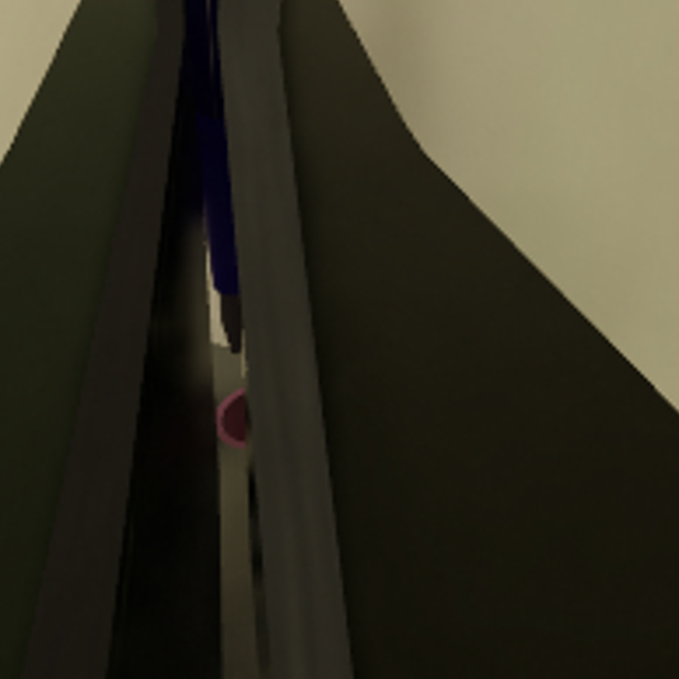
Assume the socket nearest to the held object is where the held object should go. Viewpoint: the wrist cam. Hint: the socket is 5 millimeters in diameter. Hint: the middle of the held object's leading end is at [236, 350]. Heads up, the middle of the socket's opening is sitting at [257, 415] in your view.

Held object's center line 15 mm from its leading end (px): [224, 160]
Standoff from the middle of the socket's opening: 8 mm
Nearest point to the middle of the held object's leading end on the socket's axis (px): [234, 321]
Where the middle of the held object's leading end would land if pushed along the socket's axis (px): [259, 445]
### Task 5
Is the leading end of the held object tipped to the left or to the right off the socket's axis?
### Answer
Left
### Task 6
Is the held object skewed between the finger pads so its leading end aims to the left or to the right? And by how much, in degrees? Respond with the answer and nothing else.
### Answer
0°
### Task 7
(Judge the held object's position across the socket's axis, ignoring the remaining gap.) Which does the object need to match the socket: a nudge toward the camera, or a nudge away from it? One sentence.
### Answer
It needs a nudge away from the camera.
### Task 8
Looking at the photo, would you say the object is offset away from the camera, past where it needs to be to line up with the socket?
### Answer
No
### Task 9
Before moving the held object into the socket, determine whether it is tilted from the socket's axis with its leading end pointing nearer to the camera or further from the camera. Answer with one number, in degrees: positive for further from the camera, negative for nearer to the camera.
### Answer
-1
